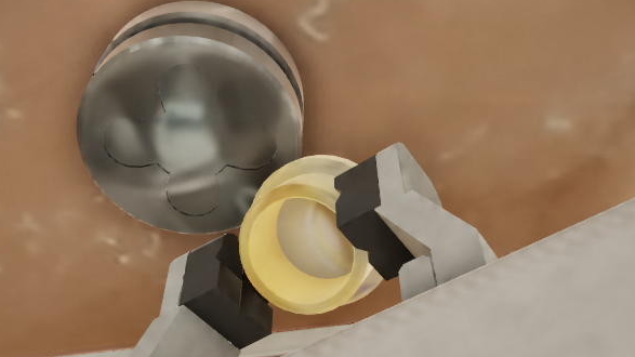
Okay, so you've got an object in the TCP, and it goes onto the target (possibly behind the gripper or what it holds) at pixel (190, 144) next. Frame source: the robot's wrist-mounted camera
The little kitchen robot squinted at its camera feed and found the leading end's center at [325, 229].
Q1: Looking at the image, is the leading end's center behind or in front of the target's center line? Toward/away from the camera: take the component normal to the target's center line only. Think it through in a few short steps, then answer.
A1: Leading end at [325, 229], target at [190, 144]
Gap along the axis ≈ 11.1 mm
Pushed straight on, it lands at [324, 203]
Its miss has a component of 45.4 px away from the viewer
Scale that way ≈ 3.77 px/mm
Offset = 45.4 / 3.77 = 12.0 mm
Answer: Behind

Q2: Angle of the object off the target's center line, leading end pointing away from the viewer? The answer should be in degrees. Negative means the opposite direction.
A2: +16

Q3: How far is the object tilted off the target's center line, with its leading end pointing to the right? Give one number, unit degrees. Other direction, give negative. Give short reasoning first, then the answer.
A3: Leading end at [325, 229]
10 mm back along its center line: [312, 241]
If it were straight, that would be at [327, 255]
The difference has a component of 16.4 px to the left
At about 4.71 px/mm, that's 16.4 / 4.71 = 3.5 mm
Its rear end leans asin(3.5 / 10) = 20° that way, so its leading end points to the right
Answer: +20
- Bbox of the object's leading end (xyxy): [255, 155, 399, 300]
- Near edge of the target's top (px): [194, 37]
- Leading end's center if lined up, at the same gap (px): [183, 168]
